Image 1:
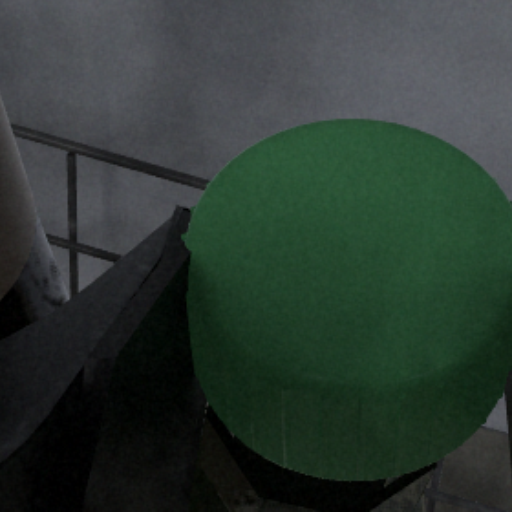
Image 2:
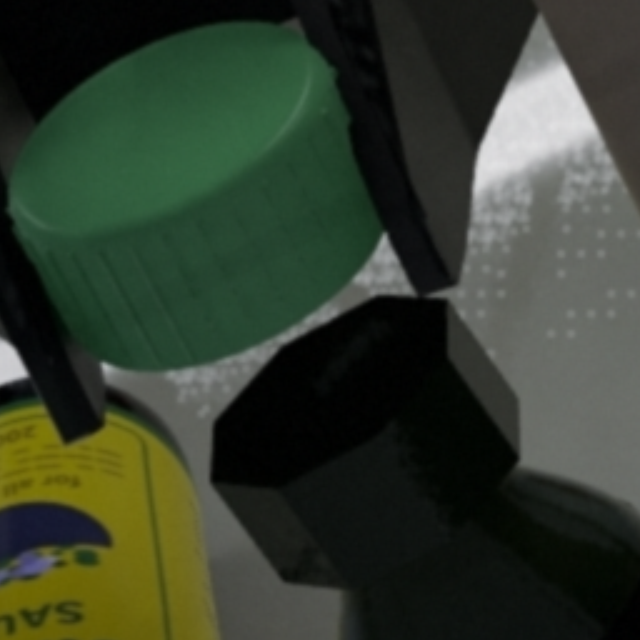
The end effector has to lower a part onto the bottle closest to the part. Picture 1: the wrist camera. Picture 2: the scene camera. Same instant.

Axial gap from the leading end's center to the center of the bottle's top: 18 mm
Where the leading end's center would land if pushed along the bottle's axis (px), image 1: [331, 402]
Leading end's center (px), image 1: [351, 333]
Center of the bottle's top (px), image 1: [330, 396]
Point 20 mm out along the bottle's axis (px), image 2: [225, 247]
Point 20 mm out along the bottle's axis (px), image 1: [353, 318]
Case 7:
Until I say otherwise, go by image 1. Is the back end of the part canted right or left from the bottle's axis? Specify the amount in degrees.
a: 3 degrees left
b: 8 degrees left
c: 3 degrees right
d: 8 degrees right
b
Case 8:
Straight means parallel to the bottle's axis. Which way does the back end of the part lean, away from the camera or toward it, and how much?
Away from the camera, 3 degrees.
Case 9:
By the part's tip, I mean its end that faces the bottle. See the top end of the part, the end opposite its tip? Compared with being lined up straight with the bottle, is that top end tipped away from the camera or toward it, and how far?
Away from the camera, 3 degrees.
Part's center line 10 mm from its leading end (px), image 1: [353, 281]
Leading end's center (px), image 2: [233, 258]
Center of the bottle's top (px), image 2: [326, 389]
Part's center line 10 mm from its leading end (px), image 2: [193, 183]
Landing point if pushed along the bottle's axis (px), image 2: [324, 386]
